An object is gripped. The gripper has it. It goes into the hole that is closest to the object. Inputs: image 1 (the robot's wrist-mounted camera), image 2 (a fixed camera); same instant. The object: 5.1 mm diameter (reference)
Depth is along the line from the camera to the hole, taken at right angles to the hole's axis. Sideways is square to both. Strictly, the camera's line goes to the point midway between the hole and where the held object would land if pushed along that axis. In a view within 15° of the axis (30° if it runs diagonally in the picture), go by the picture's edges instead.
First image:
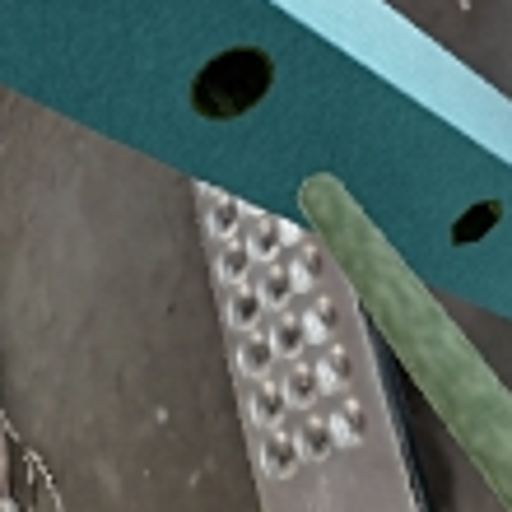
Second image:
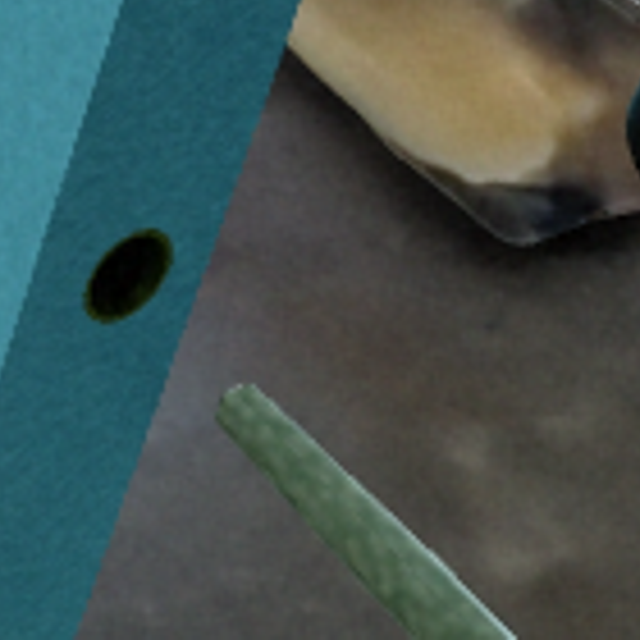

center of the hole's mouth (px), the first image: (232, 83)
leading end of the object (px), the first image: (311, 183)
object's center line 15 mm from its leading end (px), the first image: (402, 308)
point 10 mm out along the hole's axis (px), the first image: (279, 151)
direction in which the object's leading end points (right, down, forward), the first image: [-0.51, -0.59, 0.63]
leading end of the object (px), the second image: (229, 398)
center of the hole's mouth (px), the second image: (128, 276)
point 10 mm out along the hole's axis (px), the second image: (209, 349)
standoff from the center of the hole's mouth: 13.4 mm
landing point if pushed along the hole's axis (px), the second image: (121, 298)
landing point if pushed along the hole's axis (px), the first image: (247, 91)
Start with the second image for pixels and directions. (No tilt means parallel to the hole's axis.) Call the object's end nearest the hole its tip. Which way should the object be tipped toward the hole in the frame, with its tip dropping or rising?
dropping
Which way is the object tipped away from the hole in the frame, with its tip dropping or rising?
rising
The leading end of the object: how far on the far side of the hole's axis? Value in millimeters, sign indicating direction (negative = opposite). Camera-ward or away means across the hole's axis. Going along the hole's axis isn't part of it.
+1.3
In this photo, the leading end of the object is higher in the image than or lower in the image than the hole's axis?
lower
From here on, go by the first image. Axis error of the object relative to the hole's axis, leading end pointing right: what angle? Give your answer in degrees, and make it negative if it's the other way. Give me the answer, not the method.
0
